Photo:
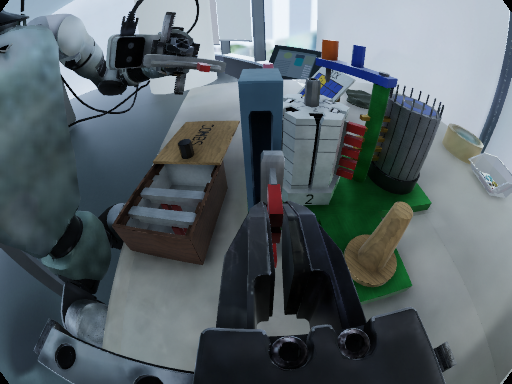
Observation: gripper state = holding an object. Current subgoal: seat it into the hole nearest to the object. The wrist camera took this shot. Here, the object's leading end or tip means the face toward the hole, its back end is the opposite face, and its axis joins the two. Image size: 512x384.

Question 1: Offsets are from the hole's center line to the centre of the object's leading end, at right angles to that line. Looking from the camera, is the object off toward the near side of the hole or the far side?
Far side

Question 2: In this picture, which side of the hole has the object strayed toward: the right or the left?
It has strayed toward the right.

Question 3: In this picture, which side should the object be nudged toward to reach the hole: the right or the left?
It should be nudged toward the left.

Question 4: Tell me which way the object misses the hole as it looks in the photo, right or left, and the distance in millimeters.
Right, 5 millimeters
